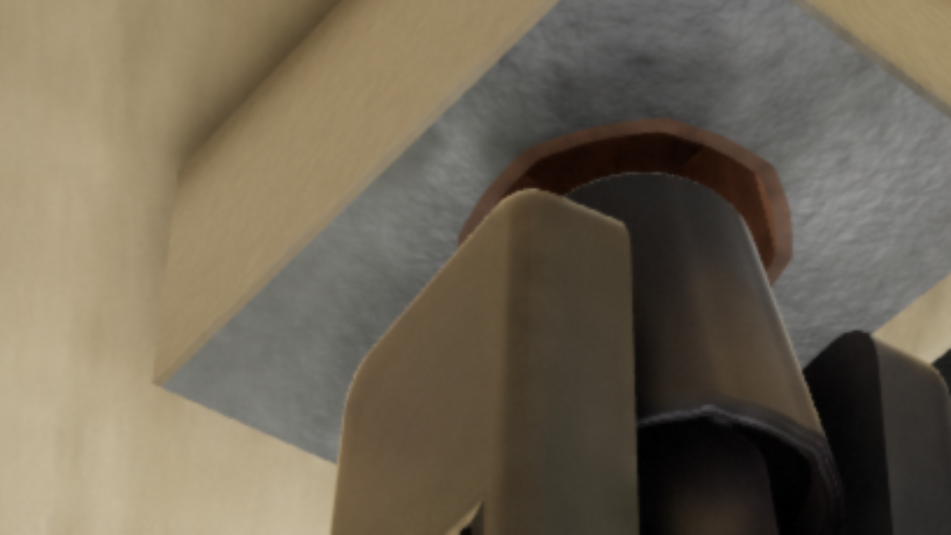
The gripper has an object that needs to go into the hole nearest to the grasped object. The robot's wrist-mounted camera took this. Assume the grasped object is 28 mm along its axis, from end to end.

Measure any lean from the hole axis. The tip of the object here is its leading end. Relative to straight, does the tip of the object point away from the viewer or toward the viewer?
away
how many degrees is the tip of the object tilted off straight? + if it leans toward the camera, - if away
-7°
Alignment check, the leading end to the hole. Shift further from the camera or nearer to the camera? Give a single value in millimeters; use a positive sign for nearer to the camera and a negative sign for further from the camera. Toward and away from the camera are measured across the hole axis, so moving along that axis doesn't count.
-3
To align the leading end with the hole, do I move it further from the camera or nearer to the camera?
further
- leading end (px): [634, 270]
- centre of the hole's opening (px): [628, 248]
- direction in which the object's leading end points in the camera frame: [-0.14, -0.55, 0.83]
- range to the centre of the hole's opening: 11.9 cm
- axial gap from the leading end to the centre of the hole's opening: 5 mm
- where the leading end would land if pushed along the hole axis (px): [625, 215]
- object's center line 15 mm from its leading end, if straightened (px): [664, 452]
